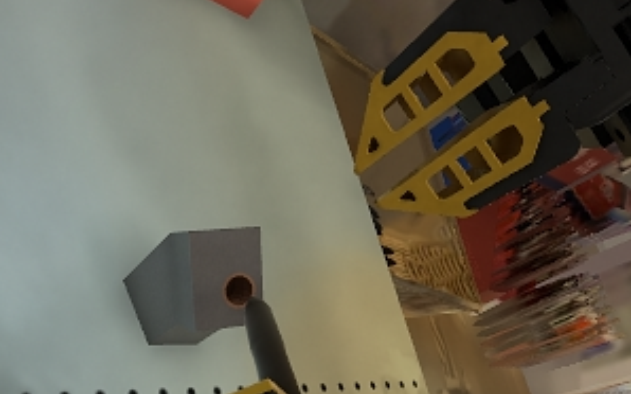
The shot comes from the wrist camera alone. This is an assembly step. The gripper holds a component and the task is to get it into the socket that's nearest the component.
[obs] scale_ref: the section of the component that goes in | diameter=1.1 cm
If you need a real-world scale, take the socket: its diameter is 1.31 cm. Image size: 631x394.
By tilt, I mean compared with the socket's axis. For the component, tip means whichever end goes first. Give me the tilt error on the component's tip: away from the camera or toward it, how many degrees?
Away from the camera, 14°

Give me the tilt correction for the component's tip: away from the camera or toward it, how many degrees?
Toward the camera, 14°

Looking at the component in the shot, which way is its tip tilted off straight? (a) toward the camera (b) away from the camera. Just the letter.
b

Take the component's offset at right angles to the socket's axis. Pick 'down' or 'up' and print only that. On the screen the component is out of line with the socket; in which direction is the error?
down

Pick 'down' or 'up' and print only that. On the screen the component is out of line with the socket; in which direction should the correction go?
up

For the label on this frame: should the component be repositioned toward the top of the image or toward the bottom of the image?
Top

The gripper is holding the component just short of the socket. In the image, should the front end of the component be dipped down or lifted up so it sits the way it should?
down

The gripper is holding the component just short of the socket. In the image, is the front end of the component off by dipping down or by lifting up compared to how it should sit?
up
